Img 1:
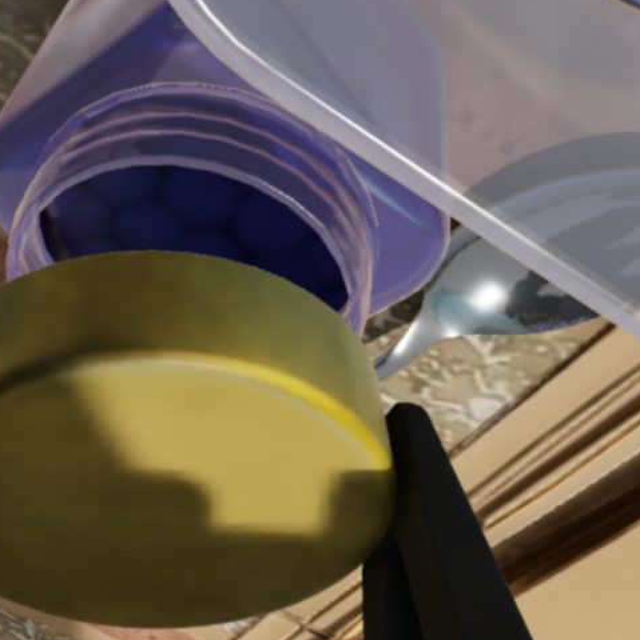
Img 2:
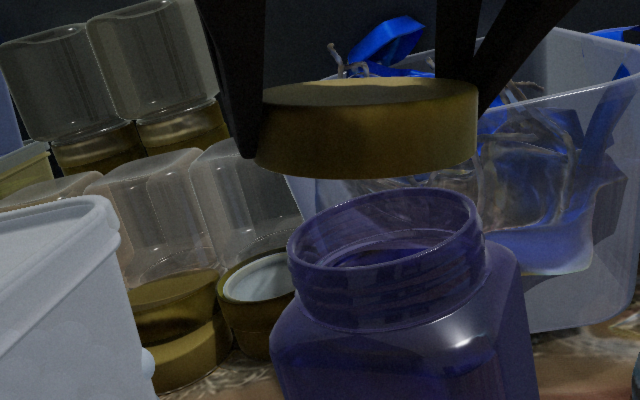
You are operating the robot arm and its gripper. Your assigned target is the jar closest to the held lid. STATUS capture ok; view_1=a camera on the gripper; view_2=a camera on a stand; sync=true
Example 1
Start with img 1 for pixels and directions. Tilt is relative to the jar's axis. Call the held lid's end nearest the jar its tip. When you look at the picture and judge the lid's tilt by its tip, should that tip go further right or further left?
The tip should go further right.
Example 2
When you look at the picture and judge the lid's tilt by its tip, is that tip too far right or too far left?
The tip is too far left.
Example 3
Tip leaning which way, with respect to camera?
Toward the camera.
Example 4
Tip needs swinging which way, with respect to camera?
Away from the camera.
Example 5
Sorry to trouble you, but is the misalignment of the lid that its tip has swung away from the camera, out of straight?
No
